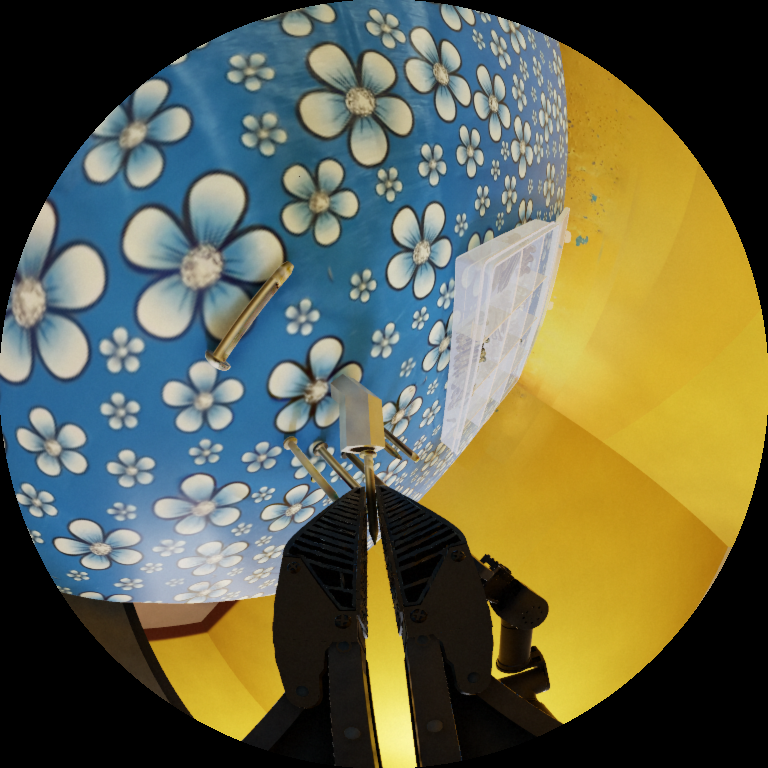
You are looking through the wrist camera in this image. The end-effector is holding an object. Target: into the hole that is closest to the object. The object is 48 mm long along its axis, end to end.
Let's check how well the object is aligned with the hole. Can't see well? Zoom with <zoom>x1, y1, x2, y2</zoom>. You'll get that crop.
<zoom>320, 420, 420, 520</zoom>
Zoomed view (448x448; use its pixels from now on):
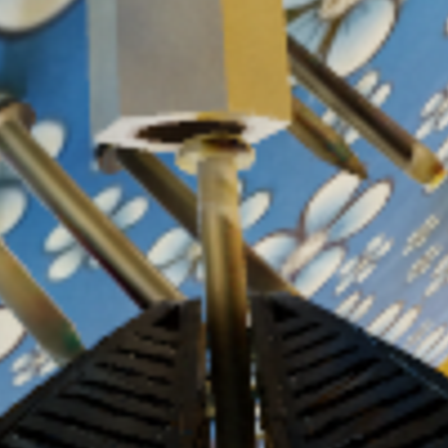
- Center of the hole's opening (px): (190, 132)
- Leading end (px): (214, 139)
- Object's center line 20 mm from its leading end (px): (225, 306)
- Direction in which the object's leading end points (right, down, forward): [-0.09, -0.81, 0.58]
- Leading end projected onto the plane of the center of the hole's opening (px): (213, 128)
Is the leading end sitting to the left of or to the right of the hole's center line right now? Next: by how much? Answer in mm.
2.7 mm right
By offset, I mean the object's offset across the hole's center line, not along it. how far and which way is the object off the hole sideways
2.7 mm right
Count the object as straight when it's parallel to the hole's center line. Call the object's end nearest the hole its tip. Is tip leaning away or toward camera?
away
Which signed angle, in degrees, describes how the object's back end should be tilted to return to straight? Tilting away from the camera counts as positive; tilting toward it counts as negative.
+10°
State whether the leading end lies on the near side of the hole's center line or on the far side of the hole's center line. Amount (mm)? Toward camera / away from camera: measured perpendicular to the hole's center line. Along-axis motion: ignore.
Unclear from this view: probably between 5.0 mm to the near side and 6.0 mm to the far side. A closer look or another angle would help.
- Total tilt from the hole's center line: 10 degrees
